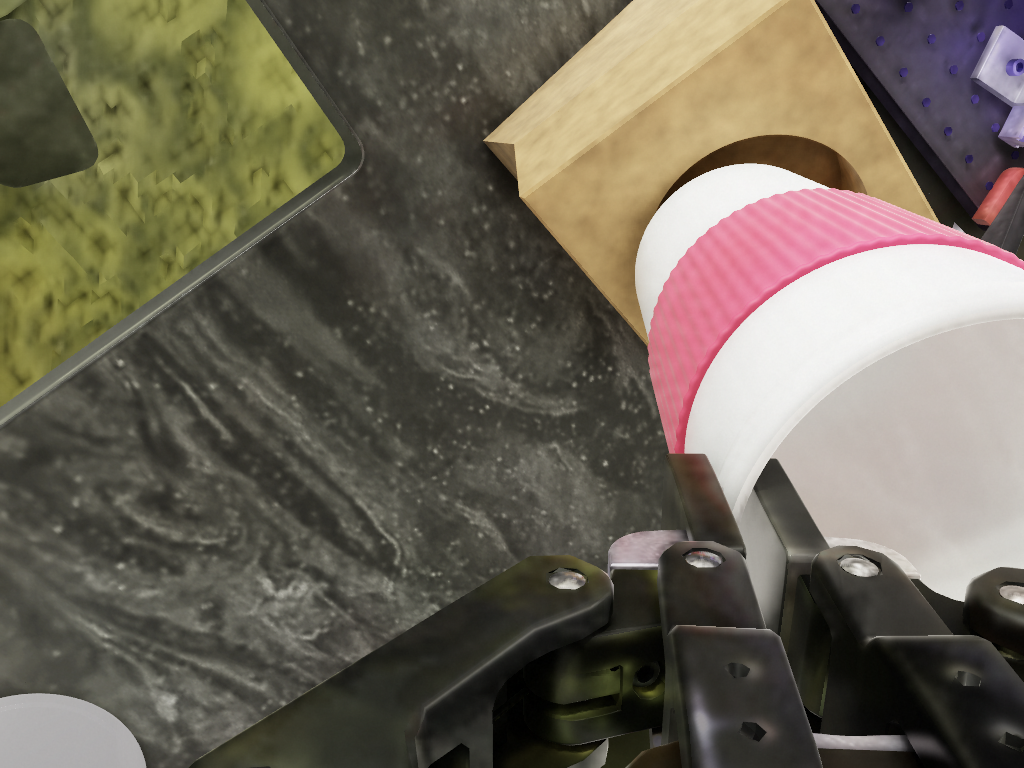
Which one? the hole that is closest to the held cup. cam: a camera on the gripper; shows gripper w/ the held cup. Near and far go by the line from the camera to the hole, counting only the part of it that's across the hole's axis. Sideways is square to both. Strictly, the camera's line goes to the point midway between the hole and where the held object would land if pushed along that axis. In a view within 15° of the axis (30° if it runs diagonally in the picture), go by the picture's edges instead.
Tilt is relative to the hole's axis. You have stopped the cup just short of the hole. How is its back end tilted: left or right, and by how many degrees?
Right, 6°

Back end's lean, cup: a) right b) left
a

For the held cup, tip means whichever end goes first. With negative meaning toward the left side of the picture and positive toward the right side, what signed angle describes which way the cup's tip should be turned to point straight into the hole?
+6°

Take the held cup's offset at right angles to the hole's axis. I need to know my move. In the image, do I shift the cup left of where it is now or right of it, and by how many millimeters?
Right of it, 9 mm

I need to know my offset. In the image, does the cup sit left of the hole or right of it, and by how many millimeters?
Left of it, 9 mm

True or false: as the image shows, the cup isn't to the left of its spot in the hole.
False

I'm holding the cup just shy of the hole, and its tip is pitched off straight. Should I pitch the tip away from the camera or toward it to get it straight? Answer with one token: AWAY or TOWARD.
TOWARD

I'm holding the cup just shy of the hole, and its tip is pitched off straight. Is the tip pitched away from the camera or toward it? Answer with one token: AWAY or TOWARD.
AWAY
